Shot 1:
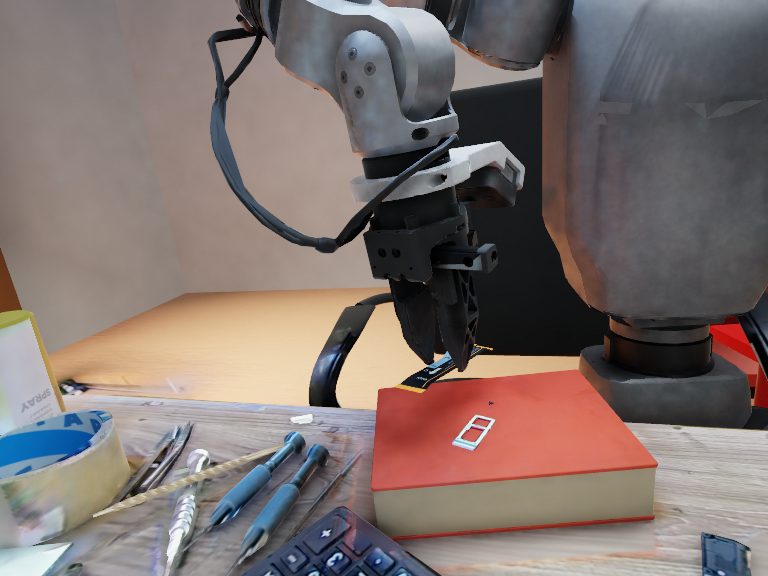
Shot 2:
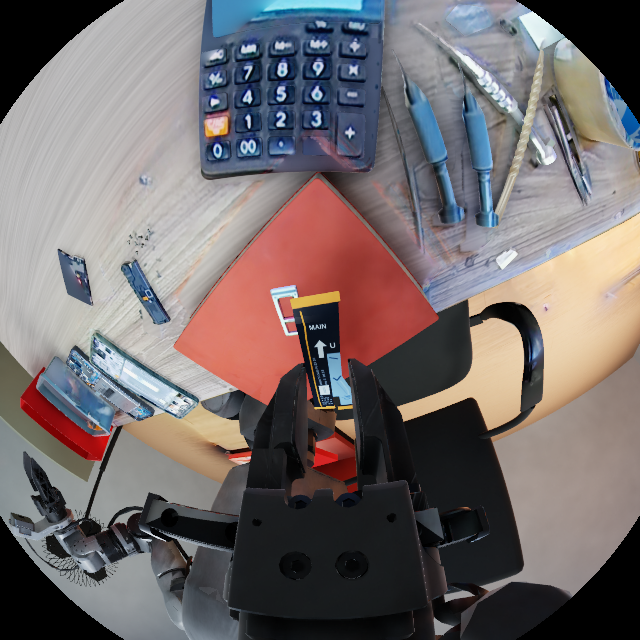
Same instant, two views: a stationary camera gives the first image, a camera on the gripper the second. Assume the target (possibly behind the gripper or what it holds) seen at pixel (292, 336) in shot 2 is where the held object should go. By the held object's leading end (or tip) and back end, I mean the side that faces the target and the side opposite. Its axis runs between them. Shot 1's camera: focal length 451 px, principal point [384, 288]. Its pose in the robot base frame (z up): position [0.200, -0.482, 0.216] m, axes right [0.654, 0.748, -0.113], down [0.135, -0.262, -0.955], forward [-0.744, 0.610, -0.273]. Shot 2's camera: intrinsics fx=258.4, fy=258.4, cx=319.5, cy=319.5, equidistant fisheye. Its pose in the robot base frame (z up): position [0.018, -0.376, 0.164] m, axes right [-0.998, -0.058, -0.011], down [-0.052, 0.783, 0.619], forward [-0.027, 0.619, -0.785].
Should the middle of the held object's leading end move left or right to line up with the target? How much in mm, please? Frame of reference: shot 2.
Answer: 19.0 mm left

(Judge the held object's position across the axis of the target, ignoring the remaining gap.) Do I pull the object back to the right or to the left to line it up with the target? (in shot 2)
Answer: left

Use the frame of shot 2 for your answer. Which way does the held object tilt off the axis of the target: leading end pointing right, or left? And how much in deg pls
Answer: 1.2° left

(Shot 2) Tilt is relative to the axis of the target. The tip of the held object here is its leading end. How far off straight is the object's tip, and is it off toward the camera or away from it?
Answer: 5.0°, toward the camera

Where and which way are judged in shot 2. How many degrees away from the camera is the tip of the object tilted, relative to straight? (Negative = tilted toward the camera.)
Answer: -5.0°

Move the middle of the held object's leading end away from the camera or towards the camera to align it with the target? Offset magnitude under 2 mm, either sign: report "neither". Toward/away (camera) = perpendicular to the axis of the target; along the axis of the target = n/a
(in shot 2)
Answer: Away

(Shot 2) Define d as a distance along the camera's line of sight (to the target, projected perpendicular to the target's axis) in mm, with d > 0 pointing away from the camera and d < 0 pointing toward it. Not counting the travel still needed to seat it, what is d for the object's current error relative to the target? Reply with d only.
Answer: -17.3
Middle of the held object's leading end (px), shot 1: [449, 365]
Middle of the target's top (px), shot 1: [491, 418]
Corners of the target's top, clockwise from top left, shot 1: [376, 387], [578, 368], [663, 464], [369, 489]
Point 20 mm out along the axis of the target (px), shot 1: [490, 392]
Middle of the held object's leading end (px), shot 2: [324, 368]
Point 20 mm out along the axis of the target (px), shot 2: [289, 358]
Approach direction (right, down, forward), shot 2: [0.01, -0.62, 0.79]
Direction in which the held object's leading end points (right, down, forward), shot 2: [0.00, -0.69, 0.73]
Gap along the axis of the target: 40.9 mm
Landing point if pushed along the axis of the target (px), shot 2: [324, 317]
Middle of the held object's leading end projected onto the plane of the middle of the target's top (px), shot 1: [453, 419]

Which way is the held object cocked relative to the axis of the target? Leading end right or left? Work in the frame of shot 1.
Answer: Left

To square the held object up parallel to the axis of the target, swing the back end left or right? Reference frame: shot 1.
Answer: Left
